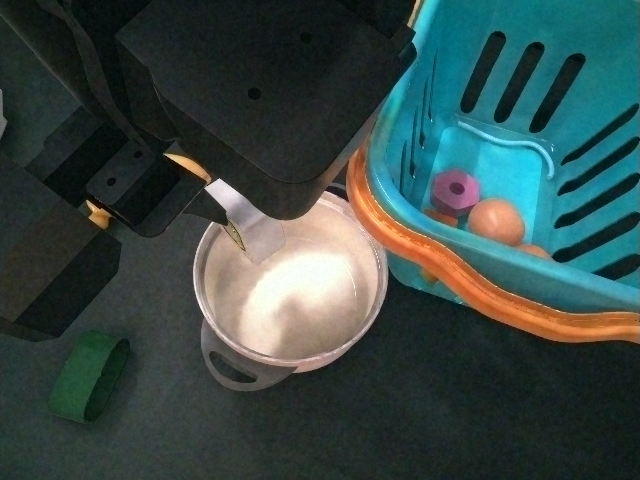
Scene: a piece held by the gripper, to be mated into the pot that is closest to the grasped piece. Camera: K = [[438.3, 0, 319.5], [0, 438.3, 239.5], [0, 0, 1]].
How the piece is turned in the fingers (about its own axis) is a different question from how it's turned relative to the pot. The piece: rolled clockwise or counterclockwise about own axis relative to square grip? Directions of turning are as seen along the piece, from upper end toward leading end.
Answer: Clockwise
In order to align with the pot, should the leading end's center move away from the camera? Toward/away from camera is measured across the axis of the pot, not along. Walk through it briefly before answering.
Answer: Leading end at [252, 236], pot at [292, 264]
Gap along the axis ≈ 15.1 mm
Pushed straight in, it lands at [254, 248]
Its miss has a component of 18.6 px away from the camera
Scale that way ≈ 1.5 px/mm
Offset = 18.6 / 1.5 = 12.4 mm
=> No
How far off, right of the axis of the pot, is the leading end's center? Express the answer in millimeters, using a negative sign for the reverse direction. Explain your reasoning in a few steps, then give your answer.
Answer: Leading end at [252, 236], pot at [292, 264]
Gap along the axis ≈ 15.1 mm
Pushed straight in, it lands at [254, 248]
Its miss has a component of 36.1 px left
Scale that way ≈ 1.69 px/mm
Offset = 36.1 / 1.69 = 21.4 mm
=> -21.4
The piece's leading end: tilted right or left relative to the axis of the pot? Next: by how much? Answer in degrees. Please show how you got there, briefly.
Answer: Leading end at [252, 236]
30 mm back along its center line: [241, 204]
If it were straight, that would be at [248, 208]
The difference has a component of 7.2 px left
At about 1.98 px/mm, that's 7.2 / 1.98 = 3.6 mm
Its upper end leans asin(3.6 / 30) = 7° that way, so its leading end points right
=> 7° right
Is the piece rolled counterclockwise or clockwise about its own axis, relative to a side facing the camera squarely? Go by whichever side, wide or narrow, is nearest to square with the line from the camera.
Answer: Counterclockwise
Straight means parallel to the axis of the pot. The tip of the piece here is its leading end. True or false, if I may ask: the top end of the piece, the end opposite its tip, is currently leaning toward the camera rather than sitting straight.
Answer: False
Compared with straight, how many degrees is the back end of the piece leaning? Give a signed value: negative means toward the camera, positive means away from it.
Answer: +6°
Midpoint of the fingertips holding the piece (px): [239, 198]
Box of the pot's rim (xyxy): [195, 187, 385, 359]
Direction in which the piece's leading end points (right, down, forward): [0.08, 0.55, 0.83]
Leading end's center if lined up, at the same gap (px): [292, 252]
